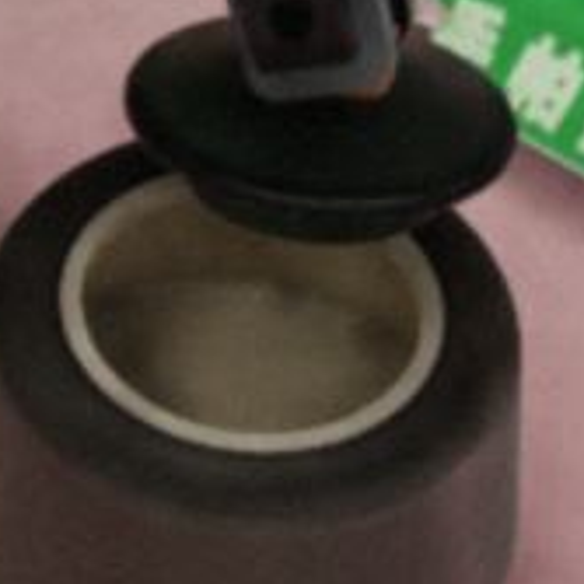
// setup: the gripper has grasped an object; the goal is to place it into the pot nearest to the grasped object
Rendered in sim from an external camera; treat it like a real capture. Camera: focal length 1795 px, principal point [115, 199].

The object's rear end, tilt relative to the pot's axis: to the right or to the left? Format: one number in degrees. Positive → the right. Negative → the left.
1
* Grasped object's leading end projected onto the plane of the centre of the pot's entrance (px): [302, 232]

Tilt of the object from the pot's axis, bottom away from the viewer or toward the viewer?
Toward

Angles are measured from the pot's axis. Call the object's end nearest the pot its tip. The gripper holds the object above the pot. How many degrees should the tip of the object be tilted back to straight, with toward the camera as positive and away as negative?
-13°
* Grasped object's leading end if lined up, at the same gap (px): [258, 236]
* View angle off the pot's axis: 42°
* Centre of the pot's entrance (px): [251, 297]
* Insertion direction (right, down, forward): [-0.02, 0.71, 0.71]
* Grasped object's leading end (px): [310, 171]
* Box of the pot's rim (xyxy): [80, 178, 423, 433]
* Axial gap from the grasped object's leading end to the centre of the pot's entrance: 13.8 mm

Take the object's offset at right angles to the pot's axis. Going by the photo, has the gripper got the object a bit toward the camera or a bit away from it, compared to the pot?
A bit away from the camera, 15.5 mm.

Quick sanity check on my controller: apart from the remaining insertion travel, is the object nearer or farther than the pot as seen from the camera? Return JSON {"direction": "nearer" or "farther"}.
{"direction": "farther"}
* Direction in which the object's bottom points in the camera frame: [-0.06, 0.84, 0.54]
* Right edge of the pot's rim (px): [424, 318]
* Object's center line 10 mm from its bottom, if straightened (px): [316, 125]
